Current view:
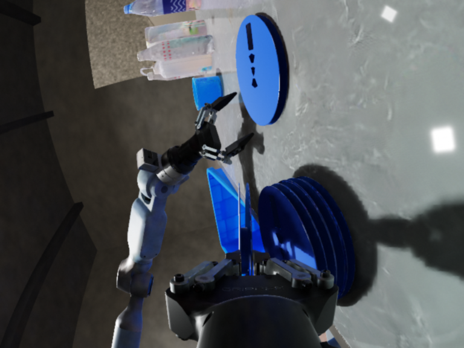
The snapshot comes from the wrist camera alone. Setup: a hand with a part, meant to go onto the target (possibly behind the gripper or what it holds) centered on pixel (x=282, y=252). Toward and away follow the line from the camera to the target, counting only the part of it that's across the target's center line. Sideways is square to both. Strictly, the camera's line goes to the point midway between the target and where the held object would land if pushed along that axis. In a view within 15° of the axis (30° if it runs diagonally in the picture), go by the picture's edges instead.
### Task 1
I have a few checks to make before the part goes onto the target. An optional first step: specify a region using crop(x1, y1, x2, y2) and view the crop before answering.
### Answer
crop(130, 98, 380, 348)
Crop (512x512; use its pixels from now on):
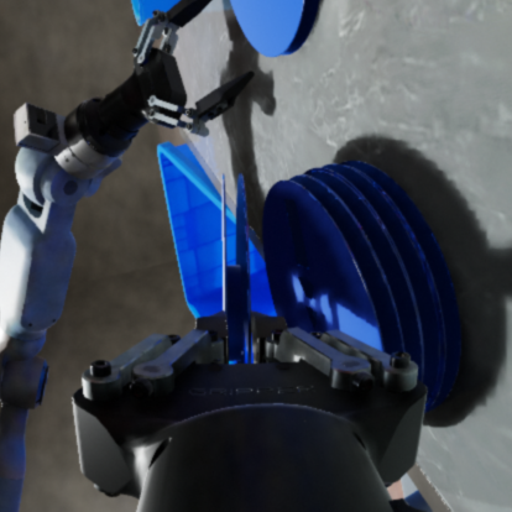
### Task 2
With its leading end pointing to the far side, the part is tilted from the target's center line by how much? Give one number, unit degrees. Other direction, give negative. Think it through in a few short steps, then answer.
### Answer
If it were straight, the part would be seen about 80° from end-on
It's seen about 87° from end-on
Its rear end leans 87 - 80 = 7° to the far side, so its leading end points to the near side
Answer: -7
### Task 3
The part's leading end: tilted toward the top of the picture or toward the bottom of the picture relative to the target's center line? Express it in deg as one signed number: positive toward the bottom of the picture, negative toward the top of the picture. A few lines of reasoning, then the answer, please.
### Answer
Leading end at (242, 313)
10 mm back along its center line: (226, 313)
If it were straight, that would be at (227, 317)
The difference has a component of 4.2 px toward the top of the picture
At about 1.55 px/mm, that's 4.2 / 1.55 = 2.7 mm
Its rear end leans asin(2.7 / 10) = 16° that way, so its leading end points toward the bottom of the picture
Answer: 16
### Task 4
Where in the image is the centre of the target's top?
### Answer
(312, 316)
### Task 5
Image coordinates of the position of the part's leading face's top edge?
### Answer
(239, 180)
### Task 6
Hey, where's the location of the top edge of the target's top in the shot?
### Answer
(269, 188)
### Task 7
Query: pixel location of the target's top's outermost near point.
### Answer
(370, 300)
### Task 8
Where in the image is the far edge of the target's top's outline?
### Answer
(279, 324)
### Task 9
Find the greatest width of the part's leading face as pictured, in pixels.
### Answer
279 px
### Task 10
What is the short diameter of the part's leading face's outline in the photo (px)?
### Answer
14 px
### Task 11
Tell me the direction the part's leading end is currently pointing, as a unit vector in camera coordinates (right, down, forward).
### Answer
[1.00, -0.01, -0.02]
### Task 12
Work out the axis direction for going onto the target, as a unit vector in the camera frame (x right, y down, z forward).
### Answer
[0.96, -0.22, 0.19]
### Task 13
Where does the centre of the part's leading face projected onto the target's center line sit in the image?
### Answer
(251, 336)
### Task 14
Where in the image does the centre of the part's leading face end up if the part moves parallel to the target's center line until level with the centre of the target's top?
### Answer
(300, 294)
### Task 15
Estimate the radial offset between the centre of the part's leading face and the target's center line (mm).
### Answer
18.1 mm
